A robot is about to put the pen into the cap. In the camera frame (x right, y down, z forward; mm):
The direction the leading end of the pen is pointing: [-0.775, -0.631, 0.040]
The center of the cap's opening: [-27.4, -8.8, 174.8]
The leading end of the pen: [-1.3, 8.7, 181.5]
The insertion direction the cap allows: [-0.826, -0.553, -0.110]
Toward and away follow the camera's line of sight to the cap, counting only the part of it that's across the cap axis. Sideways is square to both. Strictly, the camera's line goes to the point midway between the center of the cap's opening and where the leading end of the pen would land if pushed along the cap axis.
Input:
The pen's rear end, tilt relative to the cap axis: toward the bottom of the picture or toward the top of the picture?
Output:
down
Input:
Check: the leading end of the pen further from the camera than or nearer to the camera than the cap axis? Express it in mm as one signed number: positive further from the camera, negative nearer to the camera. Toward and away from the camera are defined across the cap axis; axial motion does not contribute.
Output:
3.2
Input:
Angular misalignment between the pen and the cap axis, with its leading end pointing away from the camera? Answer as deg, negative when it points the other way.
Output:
8
